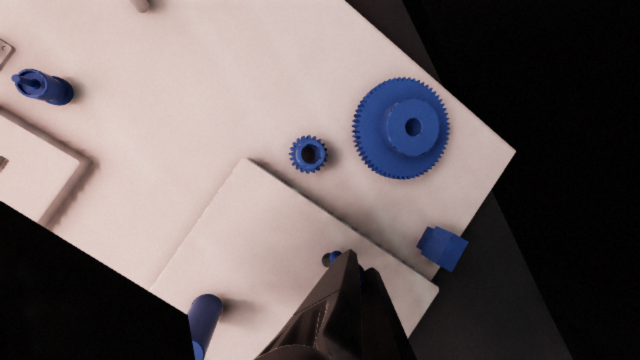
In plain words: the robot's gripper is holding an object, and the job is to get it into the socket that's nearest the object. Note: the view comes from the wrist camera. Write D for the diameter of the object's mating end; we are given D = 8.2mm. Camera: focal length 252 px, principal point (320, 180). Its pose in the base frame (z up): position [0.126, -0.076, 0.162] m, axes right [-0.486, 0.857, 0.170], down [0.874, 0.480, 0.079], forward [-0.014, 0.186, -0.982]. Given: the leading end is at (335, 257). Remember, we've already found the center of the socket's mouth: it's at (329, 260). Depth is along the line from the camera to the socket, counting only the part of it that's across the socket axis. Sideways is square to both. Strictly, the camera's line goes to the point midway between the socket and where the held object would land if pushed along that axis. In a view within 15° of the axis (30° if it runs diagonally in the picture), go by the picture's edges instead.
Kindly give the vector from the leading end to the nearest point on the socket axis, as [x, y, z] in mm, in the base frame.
[3.8, -1.9, 0.0]
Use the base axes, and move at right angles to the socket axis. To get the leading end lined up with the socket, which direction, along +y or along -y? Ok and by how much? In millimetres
1.9 mm -y
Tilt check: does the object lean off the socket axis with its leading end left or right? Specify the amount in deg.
Hard to tell from this view: somewhere between 22° left and 16° right. A closer look or another angle would help.
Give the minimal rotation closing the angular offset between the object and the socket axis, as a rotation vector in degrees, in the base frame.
[2, 4, 0]
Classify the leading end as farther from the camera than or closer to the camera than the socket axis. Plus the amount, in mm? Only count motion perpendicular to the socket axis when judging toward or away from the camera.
0.4 mm closer
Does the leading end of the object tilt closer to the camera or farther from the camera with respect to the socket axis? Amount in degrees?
Unclear from this view: somewhere between 32° closer and 6° farther. I'd look again from closer, or from another side.
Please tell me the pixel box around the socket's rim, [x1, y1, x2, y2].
[321, 252, 336, 267]
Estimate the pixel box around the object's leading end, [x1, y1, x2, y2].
[329, 250, 342, 263]
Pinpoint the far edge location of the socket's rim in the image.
(332, 266)
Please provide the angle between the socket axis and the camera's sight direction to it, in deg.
25
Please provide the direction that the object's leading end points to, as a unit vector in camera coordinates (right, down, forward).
[-0.23, -0.04, 0.97]
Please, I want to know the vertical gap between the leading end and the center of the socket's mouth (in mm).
1.5
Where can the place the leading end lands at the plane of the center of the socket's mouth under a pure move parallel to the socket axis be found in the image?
(335, 256)
